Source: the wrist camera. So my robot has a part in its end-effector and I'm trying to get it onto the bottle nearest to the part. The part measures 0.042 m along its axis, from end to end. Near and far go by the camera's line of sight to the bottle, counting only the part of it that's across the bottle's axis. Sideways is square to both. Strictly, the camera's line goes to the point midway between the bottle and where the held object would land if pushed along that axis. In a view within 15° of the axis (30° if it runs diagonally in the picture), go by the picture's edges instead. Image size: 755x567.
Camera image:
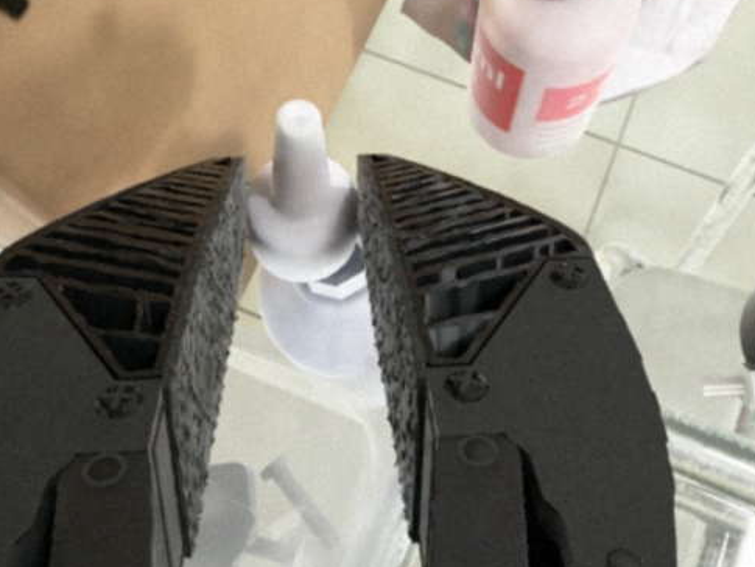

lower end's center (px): (303, 232)
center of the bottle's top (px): (331, 247)
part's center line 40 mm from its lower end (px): (298, 123)
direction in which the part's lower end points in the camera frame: [-0.07, 0.45, 0.89]
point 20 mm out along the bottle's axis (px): (321, 214)
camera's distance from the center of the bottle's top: 16.1 cm
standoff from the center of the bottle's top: 4.8 mm
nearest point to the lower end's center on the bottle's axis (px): (329, 240)
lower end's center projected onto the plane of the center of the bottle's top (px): (306, 239)
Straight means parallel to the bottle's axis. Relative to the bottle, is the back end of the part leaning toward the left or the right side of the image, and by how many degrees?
Toward the right side, 7 degrees
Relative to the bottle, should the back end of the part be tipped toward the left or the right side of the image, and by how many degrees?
Toward the left side, 7 degrees
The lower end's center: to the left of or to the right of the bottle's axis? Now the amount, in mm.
left, 3.9 mm
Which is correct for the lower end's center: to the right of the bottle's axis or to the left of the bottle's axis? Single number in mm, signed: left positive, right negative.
3.9
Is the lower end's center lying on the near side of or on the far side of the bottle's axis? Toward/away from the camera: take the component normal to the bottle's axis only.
far side
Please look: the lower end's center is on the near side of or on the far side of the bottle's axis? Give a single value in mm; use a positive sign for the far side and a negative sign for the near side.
3.0
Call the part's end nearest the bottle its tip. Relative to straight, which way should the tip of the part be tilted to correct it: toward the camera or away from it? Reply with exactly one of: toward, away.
away
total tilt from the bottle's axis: 8 degrees
